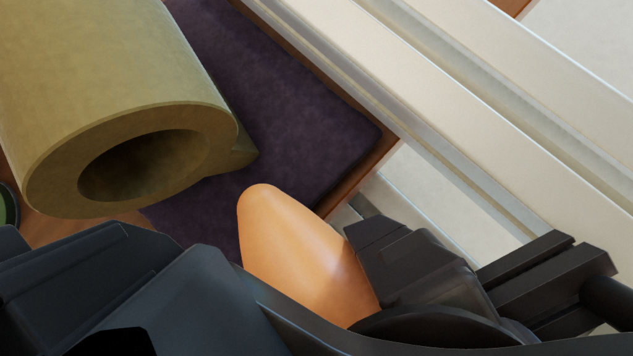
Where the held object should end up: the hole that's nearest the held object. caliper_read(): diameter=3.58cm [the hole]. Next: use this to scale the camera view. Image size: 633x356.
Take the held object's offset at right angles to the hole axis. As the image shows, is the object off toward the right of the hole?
Yes
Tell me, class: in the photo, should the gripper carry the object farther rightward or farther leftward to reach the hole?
It should carry it farther leftward.
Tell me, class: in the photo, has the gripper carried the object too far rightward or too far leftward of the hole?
It has carried it too far rightward.
